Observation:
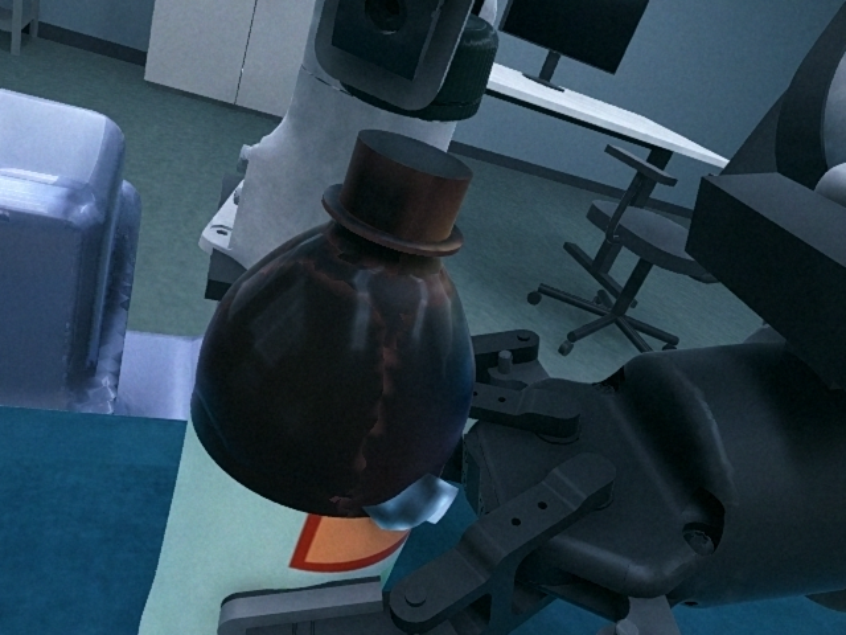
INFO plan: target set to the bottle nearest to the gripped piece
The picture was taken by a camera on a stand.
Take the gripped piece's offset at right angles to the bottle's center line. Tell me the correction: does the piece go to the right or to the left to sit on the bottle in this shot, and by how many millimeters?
To the right, 5 millimeters
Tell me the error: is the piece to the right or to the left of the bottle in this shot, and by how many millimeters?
To the left, 5 millimeters
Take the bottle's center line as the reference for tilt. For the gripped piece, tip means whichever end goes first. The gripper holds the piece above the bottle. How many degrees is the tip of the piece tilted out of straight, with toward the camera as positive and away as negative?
-8°
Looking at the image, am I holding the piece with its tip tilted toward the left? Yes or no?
No
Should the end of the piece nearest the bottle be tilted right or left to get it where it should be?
left
